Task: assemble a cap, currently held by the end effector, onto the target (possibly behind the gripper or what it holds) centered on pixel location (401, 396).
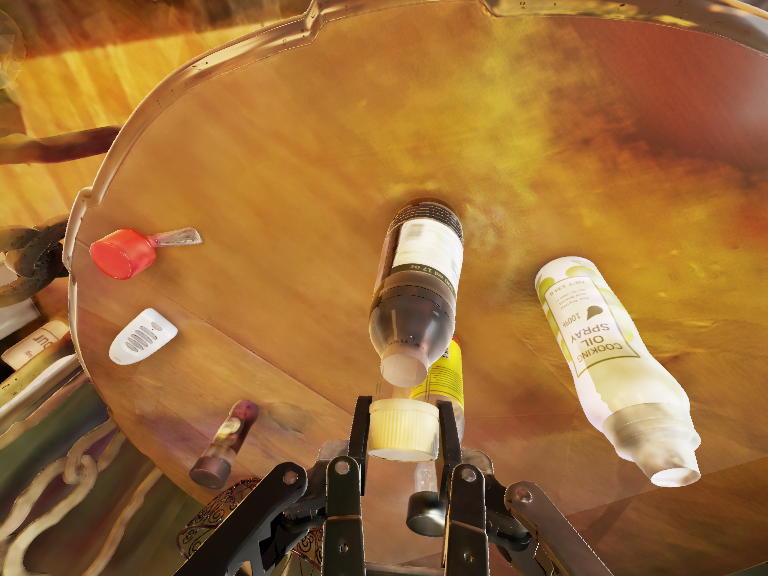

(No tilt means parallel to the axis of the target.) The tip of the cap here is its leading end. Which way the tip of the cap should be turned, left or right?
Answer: It should be turned to the right.

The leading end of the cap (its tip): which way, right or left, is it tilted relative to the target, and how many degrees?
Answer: Left, 5°

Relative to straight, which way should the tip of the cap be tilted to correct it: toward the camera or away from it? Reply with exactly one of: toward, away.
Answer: away

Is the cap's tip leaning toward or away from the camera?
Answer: It's leaning toward the camera.

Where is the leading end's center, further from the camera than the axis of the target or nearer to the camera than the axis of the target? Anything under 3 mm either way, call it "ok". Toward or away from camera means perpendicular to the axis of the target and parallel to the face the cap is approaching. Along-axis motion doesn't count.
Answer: ok

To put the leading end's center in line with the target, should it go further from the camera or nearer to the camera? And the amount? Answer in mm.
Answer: further, 1 mm
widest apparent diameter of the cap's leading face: 70 px
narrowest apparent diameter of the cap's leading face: 20 px
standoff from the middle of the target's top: 8 mm
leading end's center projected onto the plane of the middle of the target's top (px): (405, 396)
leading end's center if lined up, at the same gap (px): (399, 410)
